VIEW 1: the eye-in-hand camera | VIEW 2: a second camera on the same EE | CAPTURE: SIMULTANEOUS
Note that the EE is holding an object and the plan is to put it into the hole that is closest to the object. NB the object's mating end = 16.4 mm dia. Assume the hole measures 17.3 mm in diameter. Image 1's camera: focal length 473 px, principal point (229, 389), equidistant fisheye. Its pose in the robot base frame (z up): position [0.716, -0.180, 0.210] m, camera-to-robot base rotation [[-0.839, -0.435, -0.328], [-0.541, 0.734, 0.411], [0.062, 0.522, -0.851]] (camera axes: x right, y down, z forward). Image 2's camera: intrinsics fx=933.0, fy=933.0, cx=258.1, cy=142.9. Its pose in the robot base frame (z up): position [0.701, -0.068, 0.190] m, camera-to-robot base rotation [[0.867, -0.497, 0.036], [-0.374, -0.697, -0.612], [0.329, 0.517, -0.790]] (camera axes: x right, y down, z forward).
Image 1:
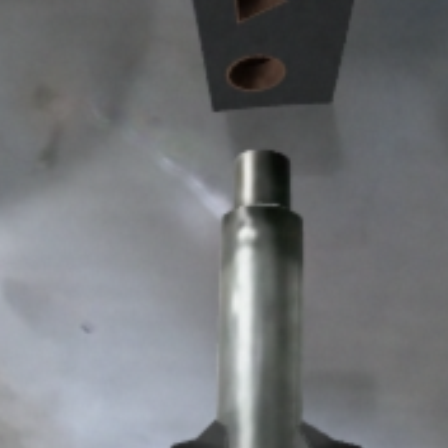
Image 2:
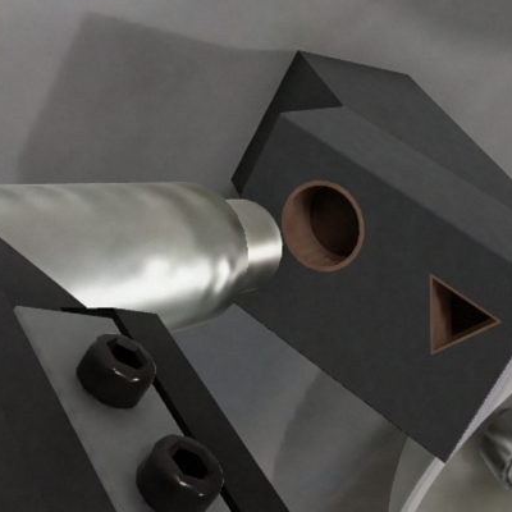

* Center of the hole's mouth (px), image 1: (255, 73)
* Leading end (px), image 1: (262, 163)
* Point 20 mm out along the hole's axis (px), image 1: (263, 121)
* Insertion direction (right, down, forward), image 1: [-0.09, -0.99, 0.04]
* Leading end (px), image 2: (240, 245)
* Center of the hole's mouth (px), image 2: (321, 226)
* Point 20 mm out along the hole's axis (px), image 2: (276, 241)
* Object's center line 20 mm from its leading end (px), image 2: (181, 254)
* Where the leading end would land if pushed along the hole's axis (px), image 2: (326, 217)
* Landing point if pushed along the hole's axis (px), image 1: (248, 74)

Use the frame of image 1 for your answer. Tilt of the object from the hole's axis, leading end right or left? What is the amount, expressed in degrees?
6.8° right

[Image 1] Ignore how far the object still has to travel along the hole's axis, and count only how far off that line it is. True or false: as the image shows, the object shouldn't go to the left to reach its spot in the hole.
True

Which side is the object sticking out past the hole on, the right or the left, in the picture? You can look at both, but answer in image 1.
left

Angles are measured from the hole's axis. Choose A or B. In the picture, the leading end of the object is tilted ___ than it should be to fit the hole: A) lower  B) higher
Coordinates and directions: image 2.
A

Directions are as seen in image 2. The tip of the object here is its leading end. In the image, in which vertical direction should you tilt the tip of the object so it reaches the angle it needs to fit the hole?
Up

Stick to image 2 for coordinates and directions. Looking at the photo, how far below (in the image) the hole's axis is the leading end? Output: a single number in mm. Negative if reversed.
-1.5

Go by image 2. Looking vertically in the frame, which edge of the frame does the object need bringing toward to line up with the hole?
The bottom edge
